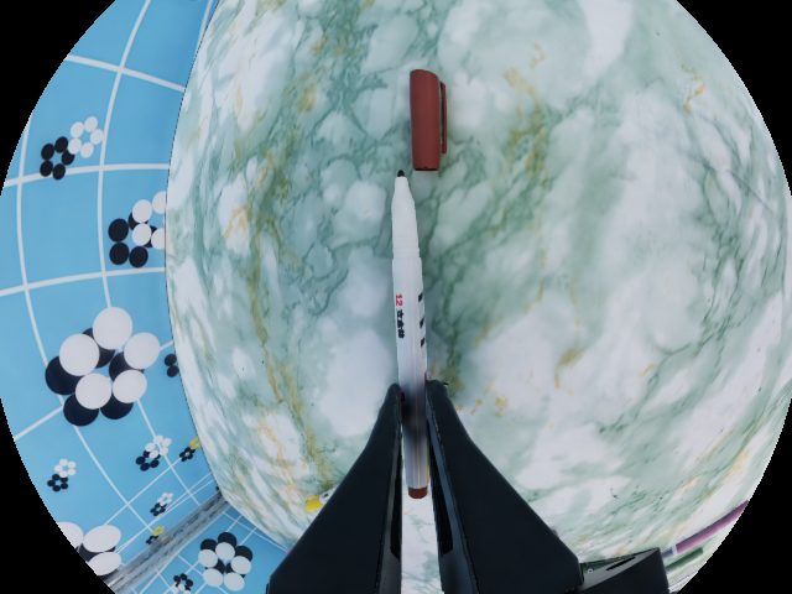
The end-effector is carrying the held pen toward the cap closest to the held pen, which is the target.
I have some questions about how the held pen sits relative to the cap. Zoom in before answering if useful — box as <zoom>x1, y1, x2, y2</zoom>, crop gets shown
<zoom>310, 160, 450, 300</zoom>
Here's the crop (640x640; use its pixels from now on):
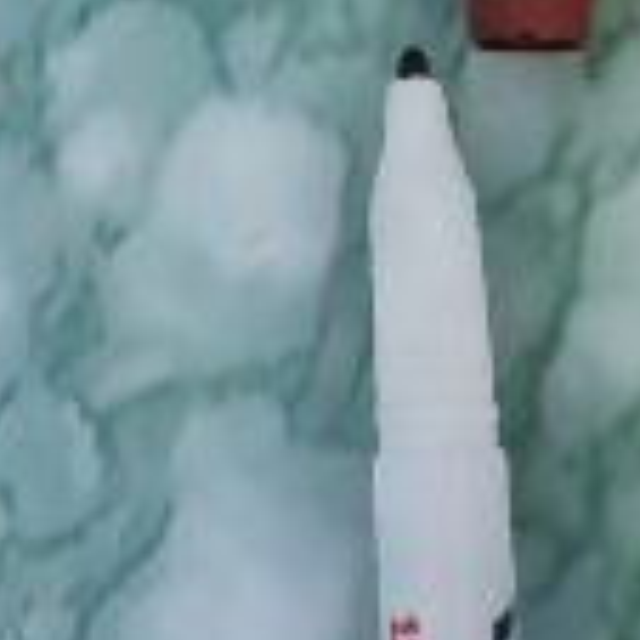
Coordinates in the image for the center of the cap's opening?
(529, 45)
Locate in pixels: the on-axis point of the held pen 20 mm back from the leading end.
(428, 287)
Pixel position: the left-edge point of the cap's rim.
(473, 44)
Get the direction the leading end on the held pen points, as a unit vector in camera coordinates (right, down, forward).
[-0.06, -1.00, -0.06]
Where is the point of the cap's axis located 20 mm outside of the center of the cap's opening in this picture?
(529, 278)
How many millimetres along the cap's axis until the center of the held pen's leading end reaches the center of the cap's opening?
1.1 mm
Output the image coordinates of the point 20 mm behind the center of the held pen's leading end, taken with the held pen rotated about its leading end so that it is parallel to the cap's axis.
(413, 293)
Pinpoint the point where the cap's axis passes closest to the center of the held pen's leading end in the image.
(529, 58)
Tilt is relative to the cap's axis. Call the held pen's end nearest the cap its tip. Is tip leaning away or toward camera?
away
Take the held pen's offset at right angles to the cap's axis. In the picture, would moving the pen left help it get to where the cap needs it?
No
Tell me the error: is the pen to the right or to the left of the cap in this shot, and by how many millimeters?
To the left, 9.6 millimeters
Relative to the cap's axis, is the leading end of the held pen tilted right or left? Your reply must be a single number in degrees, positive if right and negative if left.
-4
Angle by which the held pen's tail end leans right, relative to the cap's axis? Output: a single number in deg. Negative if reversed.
4
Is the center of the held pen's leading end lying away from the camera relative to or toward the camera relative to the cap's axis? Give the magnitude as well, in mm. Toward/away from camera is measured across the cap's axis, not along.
Hard to tell from this view: probably between 10.0 mm toward and 3.0 mm away. I'd look again from closer, or from another side.
